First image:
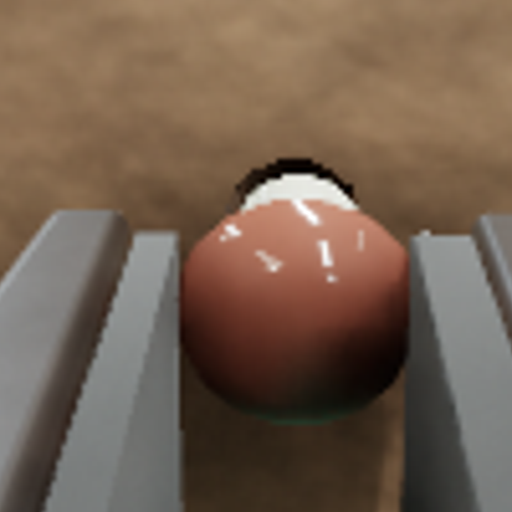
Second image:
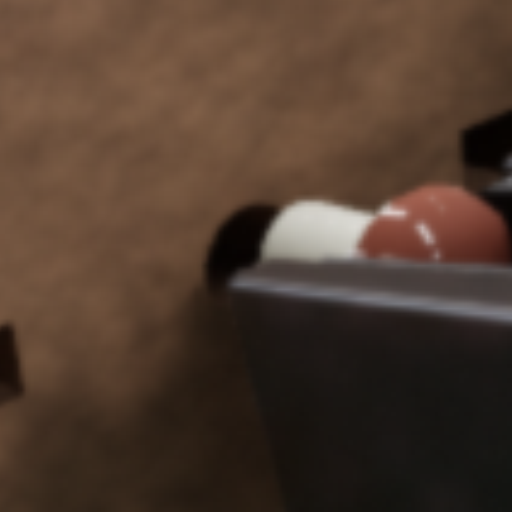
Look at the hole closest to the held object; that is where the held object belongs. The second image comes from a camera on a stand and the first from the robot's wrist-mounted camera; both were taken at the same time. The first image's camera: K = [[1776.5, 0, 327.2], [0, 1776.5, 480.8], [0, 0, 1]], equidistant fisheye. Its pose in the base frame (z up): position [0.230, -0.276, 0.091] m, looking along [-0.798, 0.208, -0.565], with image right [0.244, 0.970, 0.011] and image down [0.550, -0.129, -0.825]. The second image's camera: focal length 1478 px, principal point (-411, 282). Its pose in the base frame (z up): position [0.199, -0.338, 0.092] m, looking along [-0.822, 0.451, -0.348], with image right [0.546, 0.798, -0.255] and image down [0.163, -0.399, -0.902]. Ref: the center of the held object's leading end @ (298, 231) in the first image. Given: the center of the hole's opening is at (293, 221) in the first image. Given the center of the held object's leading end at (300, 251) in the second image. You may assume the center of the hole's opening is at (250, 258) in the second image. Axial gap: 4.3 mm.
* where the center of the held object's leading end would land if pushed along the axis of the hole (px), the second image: (251, 236)
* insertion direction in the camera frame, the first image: [-0.01, -0.57, 0.82]
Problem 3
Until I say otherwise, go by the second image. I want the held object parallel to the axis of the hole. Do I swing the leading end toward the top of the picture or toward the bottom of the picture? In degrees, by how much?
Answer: 0°
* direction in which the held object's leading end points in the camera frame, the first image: [-0.01, -0.57, 0.82]
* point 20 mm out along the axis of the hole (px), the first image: (290, 407)
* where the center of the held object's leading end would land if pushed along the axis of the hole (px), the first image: (299, 197)
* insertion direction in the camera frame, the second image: [-0.34, -0.25, 0.91]
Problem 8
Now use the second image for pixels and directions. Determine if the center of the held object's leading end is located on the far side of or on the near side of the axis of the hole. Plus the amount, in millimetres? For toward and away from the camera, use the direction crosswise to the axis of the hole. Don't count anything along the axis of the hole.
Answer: 1 mm to the near side
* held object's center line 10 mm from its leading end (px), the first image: (298, 320)
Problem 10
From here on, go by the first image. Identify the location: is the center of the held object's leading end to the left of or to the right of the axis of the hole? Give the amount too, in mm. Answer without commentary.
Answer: 0 mm
